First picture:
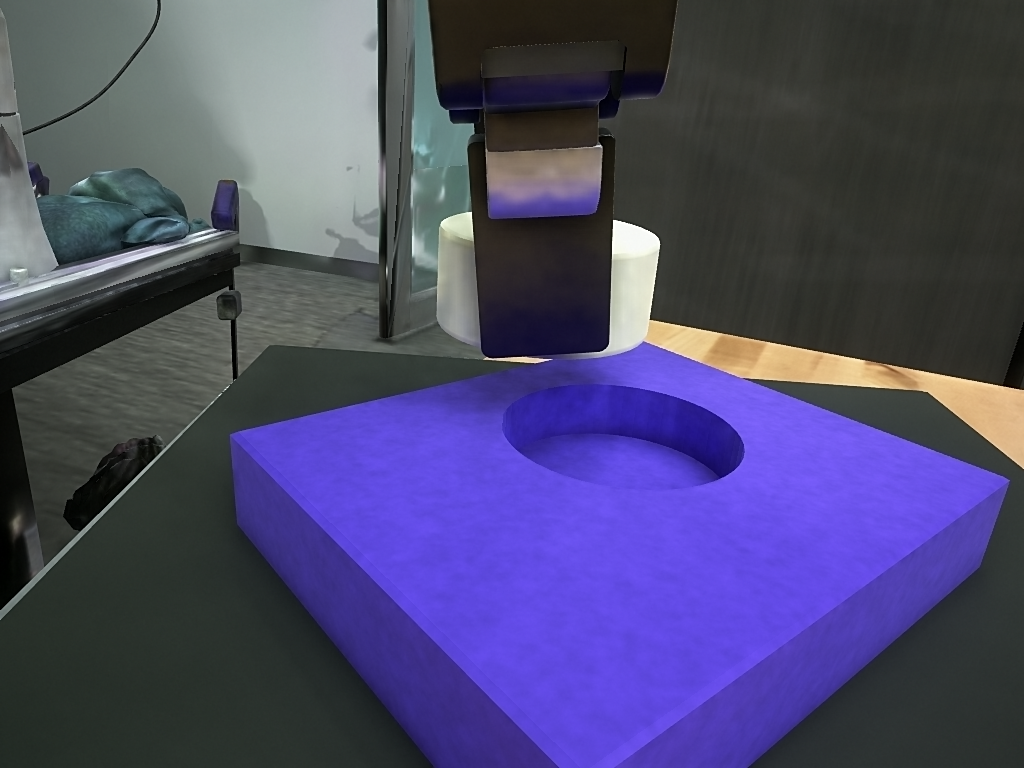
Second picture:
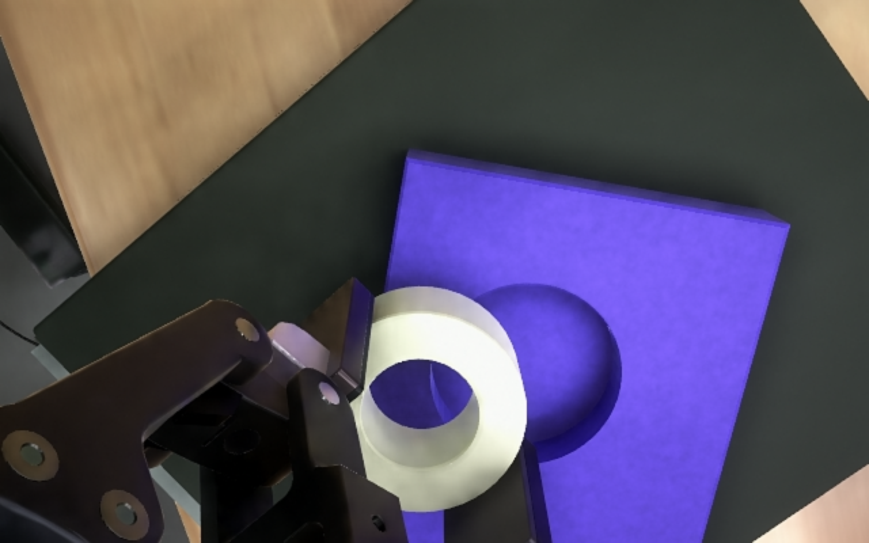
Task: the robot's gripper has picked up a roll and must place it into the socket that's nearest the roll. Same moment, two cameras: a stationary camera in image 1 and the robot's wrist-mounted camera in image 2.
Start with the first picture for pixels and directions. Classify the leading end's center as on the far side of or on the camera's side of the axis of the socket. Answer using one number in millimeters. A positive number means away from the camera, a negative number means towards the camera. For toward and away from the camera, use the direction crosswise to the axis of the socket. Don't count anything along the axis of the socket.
17.5
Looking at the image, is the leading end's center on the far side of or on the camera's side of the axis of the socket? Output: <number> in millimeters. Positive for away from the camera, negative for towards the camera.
17.5
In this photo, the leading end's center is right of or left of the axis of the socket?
left
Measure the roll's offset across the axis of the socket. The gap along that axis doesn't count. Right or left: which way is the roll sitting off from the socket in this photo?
left
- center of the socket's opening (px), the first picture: (621, 429)
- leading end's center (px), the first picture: (541, 324)
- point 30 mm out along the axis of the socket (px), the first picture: (641, 276)
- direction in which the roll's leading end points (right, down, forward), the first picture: [-0.07, 0.92, 0.38]
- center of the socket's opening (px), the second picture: (525, 376)
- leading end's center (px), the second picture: (421, 379)
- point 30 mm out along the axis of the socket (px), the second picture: (538, 429)
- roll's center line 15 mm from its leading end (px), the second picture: (420, 406)
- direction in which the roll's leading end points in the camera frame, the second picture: [0.01, -0.25, 0.97]
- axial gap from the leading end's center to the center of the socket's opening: 14.0 mm
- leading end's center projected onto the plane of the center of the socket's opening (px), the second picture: (423, 357)
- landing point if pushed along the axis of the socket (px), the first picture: (536, 386)
